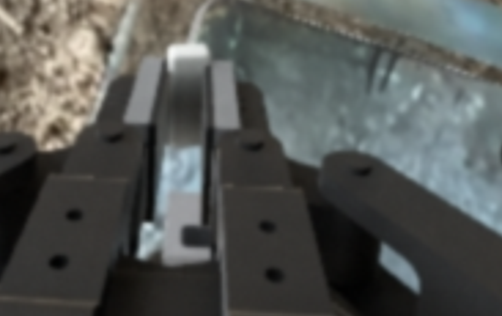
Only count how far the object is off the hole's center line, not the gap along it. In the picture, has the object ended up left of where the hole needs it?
Yes
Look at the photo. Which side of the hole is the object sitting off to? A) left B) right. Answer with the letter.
A
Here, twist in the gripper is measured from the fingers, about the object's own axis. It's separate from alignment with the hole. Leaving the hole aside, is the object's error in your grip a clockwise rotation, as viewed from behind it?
No
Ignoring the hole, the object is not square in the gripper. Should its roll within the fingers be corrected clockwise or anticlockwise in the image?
Clockwise
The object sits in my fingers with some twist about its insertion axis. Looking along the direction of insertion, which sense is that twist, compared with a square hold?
Counterclockwise
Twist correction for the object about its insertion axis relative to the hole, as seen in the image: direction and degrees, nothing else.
clockwise 12°
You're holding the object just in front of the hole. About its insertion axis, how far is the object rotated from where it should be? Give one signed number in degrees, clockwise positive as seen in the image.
-12°
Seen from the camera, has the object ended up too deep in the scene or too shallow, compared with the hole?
Too deep
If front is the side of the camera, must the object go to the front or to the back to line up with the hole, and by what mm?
To the front, 5.9 mm.
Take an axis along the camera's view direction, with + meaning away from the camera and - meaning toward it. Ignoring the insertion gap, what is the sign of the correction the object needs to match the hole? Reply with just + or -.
-
